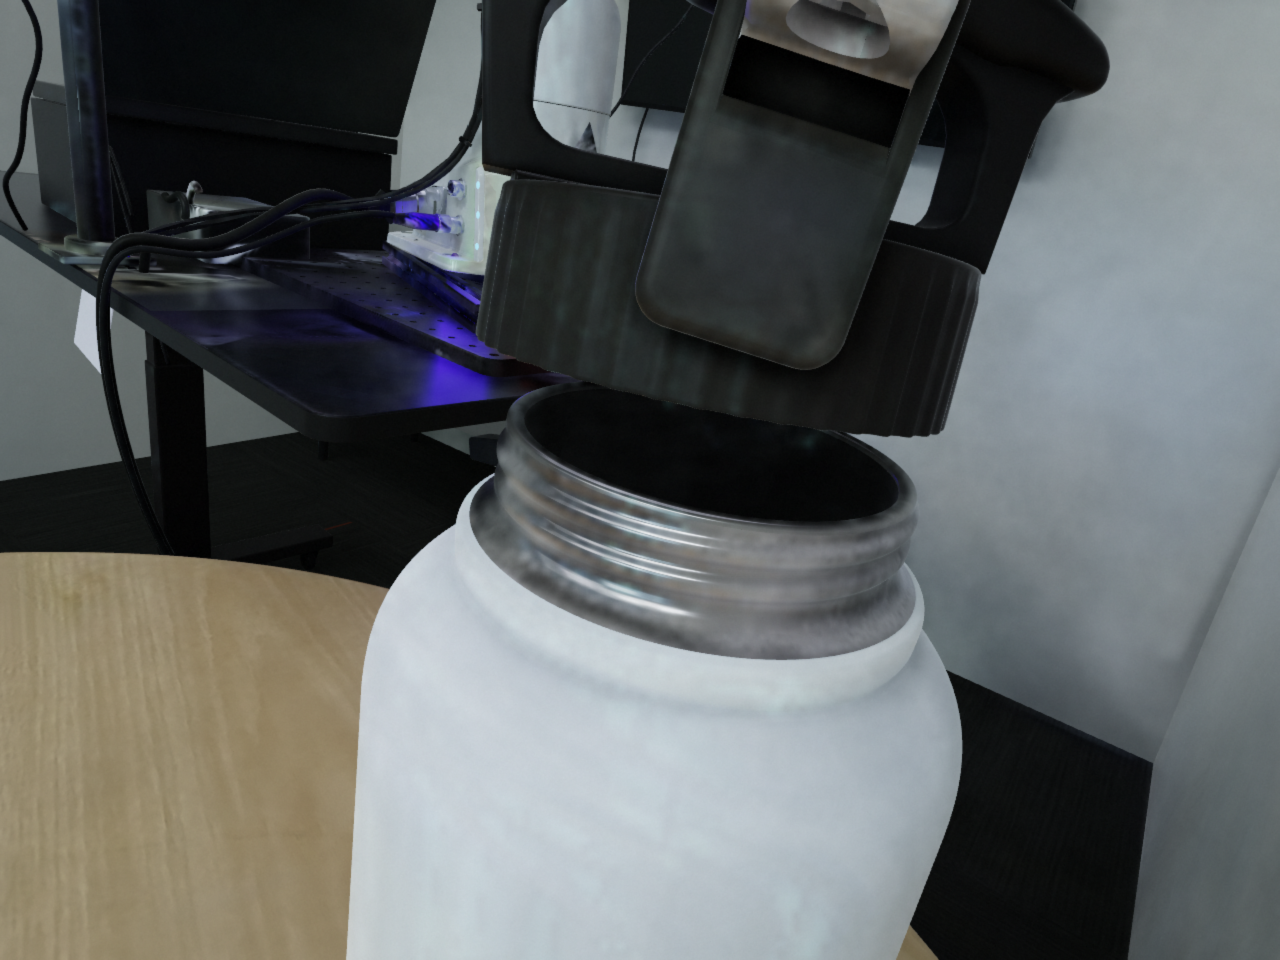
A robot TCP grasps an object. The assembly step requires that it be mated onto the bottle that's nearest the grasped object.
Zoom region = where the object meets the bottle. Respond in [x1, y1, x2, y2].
[300, 90, 990, 780]
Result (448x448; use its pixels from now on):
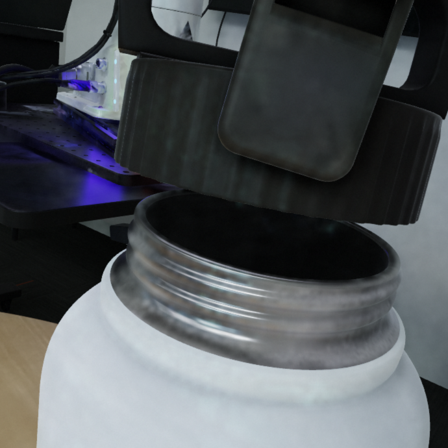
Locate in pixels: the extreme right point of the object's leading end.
(413, 216)
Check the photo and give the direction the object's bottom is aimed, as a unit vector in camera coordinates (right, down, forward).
[-0.18, 0.95, 0.25]
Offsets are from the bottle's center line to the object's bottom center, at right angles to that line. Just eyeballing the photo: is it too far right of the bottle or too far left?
It's too far left.
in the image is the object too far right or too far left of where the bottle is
too far left
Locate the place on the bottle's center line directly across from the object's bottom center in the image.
(273, 198)
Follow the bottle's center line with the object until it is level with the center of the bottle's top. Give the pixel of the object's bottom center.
(258, 211)
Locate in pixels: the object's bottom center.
(264, 186)
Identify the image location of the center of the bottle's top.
(268, 225)
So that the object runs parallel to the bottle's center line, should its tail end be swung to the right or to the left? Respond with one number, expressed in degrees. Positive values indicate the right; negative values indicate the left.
0
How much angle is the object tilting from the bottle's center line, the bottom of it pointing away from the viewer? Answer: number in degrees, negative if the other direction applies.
-6
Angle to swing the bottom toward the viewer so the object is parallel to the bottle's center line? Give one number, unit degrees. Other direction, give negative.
-6
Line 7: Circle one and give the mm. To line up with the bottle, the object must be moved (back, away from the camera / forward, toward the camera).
Forward, toward the camera, 9.9 mm
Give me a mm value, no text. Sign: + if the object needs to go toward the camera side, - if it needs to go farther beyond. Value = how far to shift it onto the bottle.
9.9
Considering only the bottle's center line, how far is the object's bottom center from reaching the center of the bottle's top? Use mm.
6.3 mm
